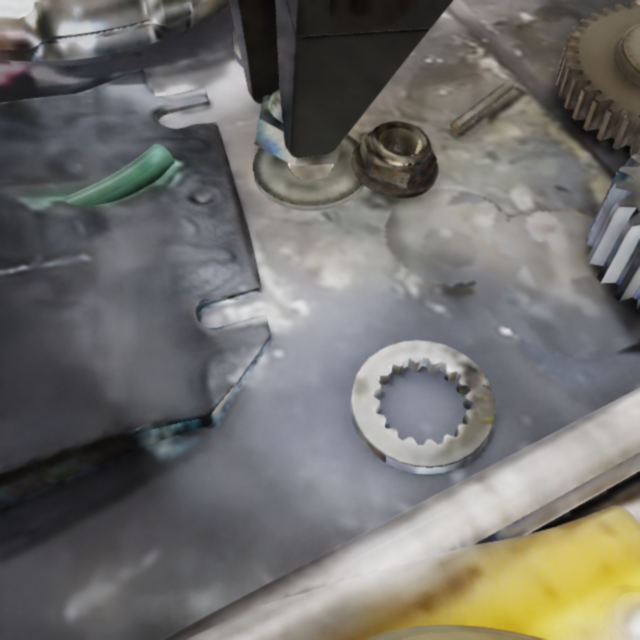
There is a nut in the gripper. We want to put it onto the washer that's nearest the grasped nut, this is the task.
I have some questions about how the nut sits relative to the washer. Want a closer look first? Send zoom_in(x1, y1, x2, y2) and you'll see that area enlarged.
zoom_in(190, 80, 400, 290)
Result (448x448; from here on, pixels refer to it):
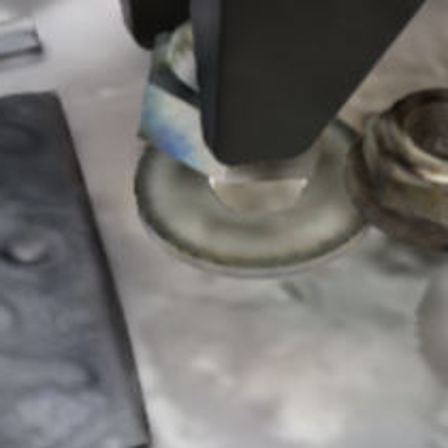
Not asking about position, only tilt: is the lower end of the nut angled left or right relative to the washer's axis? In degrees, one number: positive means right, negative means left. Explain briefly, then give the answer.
Lower end at [226, 132]
10 mm back along its center line: [248, 52]
If it were straight, that would be at [223, 60]
The difference has a component of 24.4 px right
At about 9.14 px/mm, that's 24.4 / 9.14 = 2.7 mm
Its top leans asin(2.7 / 10) = 16° that way, so its lower end points left
Answer: -16
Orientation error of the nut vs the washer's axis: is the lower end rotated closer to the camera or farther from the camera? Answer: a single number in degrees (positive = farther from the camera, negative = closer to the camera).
-12
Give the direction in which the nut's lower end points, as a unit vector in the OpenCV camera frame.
[-0.25, 0.72, 0.65]
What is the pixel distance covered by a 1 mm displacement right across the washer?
8.5
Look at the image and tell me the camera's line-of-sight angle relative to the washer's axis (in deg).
48°
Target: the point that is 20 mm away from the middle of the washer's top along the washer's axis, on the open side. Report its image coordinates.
[254, 34]
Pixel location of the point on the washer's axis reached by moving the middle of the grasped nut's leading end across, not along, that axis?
[257, 135]
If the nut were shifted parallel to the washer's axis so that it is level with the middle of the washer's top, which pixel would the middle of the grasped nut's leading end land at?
[228, 175]
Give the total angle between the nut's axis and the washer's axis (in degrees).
19°
